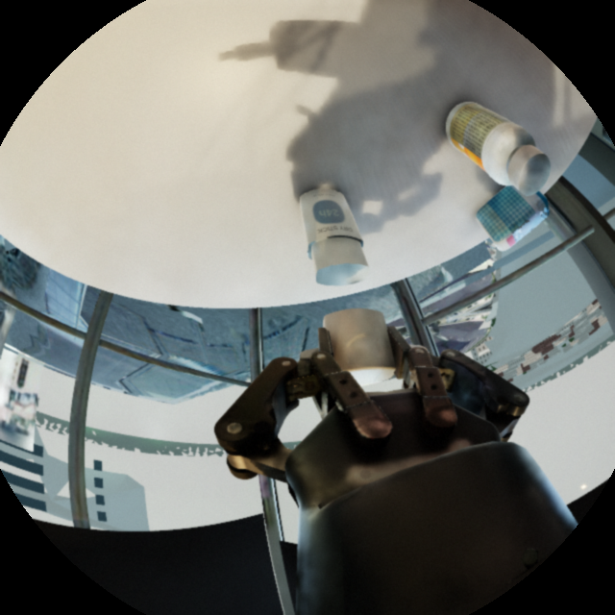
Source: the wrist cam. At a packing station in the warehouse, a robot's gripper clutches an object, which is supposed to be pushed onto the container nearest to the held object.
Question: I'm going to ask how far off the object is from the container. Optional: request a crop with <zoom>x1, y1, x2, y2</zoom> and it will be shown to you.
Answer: <zoom>260, 220, 440, 400</zoom>
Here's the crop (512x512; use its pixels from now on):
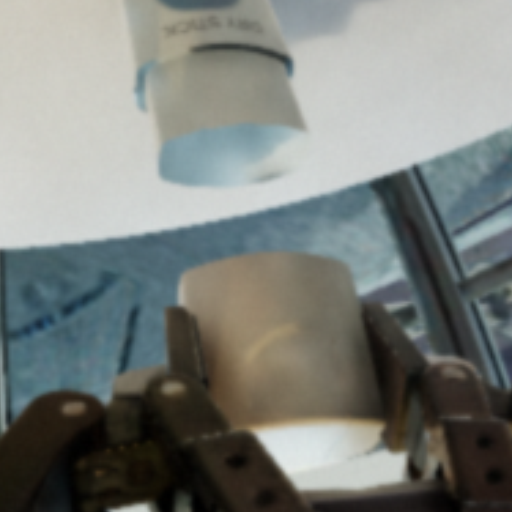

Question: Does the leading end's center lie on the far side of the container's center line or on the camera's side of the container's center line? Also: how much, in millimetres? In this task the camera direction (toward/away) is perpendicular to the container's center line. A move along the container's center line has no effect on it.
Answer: far side, 20.2 mm

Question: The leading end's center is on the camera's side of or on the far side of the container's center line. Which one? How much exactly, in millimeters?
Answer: far side, 20.2 mm

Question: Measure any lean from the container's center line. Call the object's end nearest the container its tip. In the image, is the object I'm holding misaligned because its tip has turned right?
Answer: Yes

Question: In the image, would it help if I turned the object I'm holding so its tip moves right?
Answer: No

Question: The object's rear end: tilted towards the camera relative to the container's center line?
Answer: yes

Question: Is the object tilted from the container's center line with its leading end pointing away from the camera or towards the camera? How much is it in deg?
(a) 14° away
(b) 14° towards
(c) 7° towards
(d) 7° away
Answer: d
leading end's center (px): [264, 286]
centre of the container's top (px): [235, 157]
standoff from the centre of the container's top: 27.4 mm
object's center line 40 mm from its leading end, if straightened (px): [297, 433]
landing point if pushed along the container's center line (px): [243, 201]
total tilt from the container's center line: 8°
